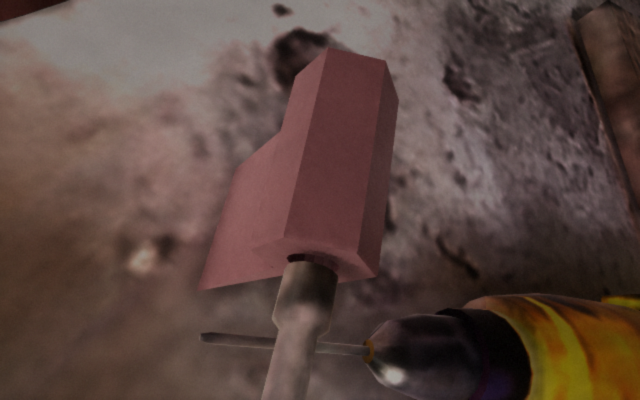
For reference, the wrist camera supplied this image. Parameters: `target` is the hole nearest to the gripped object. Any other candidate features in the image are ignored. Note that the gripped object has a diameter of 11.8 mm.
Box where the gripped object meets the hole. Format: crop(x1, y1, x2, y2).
crop(240, 190, 450, 400)
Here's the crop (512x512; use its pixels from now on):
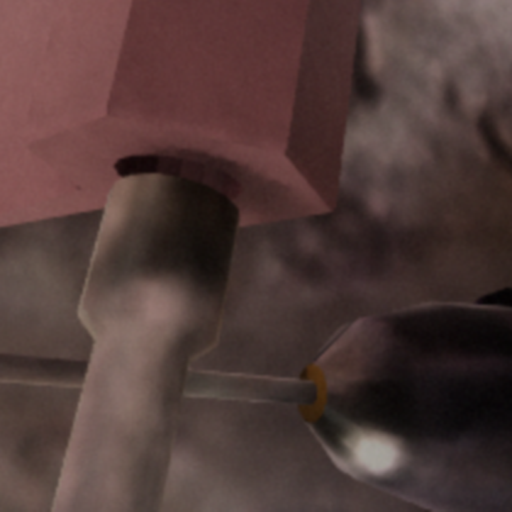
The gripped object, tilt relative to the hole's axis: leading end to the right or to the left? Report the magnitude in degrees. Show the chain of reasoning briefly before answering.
Leading end at (174, 205)
20 mm back along its center line: (122, 437)
If it were straight, that would be at (128, 443)
The difference has a component of 6.5 px to the left
At about 12.58 px/mm, that's 6.5 / 12.58 = 0.5 mm
Its tail end leans asin(0.5 / 20) = 1° that way, so its leading end points to the right
=> right, 1 degree
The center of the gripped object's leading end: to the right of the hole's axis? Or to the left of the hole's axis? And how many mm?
right, 0.2 mm
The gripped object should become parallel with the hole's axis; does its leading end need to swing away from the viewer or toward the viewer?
toward
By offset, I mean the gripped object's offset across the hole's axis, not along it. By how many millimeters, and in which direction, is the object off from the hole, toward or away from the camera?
4.6 mm toward the camera
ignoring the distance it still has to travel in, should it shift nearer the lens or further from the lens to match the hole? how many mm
further from the lens, 4.6 mm
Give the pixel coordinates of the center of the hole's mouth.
(178, 178)
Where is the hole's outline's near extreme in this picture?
(182, 158)
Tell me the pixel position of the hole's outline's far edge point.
(174, 197)
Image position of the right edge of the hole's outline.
(243, 191)
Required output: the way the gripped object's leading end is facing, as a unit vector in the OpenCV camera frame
[0.19, -0.80, 0.57]
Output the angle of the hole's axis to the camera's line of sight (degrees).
73 degrees
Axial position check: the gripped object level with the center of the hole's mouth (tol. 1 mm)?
no
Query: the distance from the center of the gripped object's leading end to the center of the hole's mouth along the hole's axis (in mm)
4.0 mm
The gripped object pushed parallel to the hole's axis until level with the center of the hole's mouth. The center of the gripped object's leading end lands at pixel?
(182, 164)
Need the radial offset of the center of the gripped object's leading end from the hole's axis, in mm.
4.6 mm
